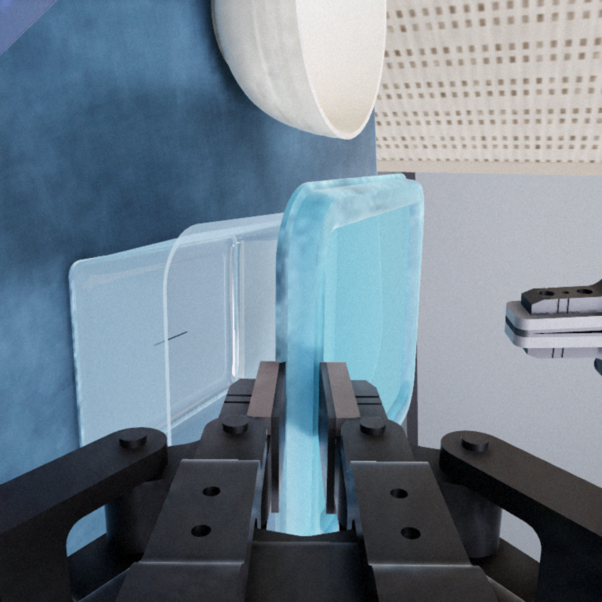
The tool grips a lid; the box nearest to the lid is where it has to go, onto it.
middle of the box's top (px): (272, 353)
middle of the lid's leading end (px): (357, 334)
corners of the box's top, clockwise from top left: (157, 227), (338, 204), (331, 418), (170, 584)
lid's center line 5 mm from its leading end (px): (370, 336)
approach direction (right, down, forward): [-0.92, -0.10, 0.39]
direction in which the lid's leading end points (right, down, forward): [-0.93, -0.10, 0.37]
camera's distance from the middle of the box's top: 24.1 cm
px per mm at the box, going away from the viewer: 1.1
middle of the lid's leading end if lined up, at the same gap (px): (357, 365)
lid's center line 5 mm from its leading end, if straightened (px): (370, 336)
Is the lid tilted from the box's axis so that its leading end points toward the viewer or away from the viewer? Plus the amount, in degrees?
1.4° toward
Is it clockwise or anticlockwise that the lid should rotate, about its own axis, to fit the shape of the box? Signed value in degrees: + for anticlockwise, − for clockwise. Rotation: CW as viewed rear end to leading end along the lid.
-1.4
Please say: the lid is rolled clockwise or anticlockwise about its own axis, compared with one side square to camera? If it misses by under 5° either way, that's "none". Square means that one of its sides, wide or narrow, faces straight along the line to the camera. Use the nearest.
anticlockwise
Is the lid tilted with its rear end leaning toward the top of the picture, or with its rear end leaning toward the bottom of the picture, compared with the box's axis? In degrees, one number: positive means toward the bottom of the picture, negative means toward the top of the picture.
-0.1
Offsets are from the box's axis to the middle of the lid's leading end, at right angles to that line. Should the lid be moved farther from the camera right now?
Yes
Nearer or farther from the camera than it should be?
nearer
